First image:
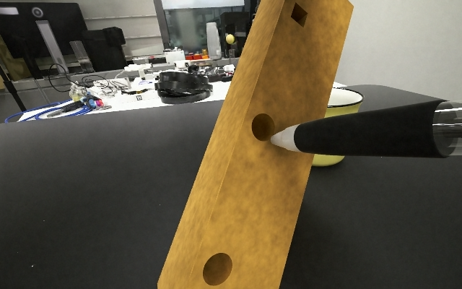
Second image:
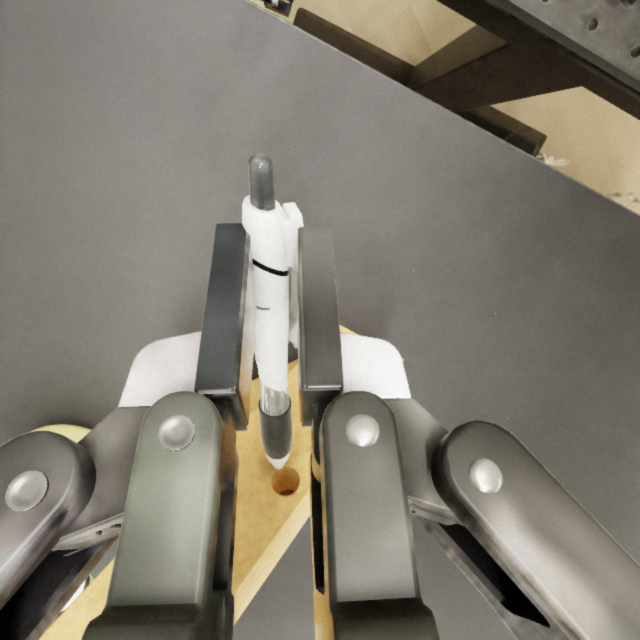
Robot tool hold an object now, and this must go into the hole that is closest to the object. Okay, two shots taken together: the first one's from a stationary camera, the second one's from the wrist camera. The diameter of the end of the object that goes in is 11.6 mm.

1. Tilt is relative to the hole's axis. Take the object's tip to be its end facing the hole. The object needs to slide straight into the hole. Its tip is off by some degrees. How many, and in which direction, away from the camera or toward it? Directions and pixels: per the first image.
1.8 degrees, away from the camera.

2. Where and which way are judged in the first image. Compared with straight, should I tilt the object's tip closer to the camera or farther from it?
Closer to the camera.

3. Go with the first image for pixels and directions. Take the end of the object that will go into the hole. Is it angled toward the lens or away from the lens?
Away from the lens

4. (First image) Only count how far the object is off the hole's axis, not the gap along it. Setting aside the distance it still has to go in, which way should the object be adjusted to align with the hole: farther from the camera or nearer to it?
Nearer

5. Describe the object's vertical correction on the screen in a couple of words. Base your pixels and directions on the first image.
Move it up

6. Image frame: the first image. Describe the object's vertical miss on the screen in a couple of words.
Too far down

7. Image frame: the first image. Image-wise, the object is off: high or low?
Low
